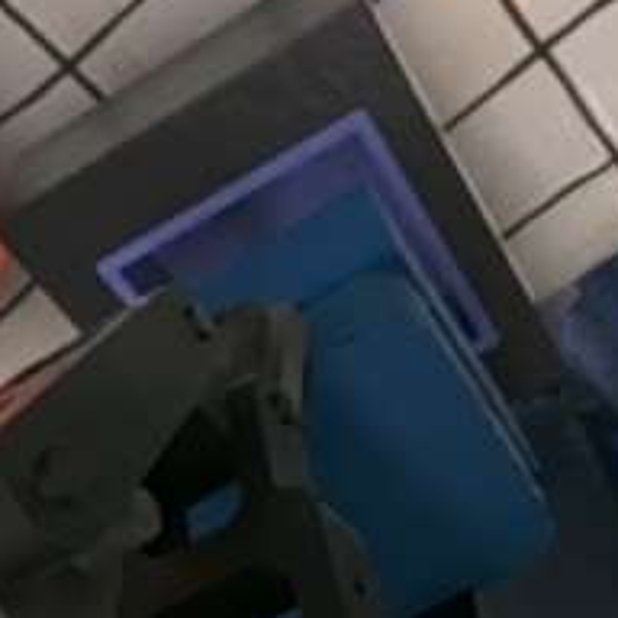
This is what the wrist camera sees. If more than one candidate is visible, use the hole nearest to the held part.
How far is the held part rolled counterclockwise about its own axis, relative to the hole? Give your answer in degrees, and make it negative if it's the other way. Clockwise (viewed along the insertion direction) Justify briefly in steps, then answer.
Across its leading end, its midline runs from [204, 432] to [436, 291]
Matched to the hole, that would run from [203, 430] to [437, 293]
So it's rolled about 1° counterclockwise
=> 1
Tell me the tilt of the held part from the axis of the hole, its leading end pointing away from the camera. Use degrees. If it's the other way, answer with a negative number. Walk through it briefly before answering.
If it were straight, the held part would be seen about 34° from end-on
It's seen about 28° from end-on
Its back end leans 34 - 28 = 6° towards the camera, so its leading end points away from the camera
=> 6
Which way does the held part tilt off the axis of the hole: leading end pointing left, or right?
Left
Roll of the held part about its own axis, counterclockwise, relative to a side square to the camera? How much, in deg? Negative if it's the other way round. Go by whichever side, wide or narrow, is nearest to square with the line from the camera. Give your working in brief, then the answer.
Across its leading end, its midline runs from [204, 432] to [436, 291]
Square to the camera, that would run from [183, 392] to [452, 334]
So it's rolled about 21° counterclockwise
=> 21
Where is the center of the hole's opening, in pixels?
[307, 305]
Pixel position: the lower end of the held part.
[318, 363]
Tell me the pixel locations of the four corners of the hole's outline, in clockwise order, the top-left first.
[116, 270], [356, 129], [482, 337], [265, 451]
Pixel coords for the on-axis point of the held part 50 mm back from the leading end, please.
[345, 489]
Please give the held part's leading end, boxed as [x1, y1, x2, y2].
[121, 178, 499, 521]
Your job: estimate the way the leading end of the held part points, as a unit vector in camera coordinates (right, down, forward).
[-0.13, -0.46, 0.88]
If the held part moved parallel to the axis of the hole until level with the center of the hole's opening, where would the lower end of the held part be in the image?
[311, 307]
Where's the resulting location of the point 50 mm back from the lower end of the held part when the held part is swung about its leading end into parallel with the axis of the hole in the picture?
[337, 513]
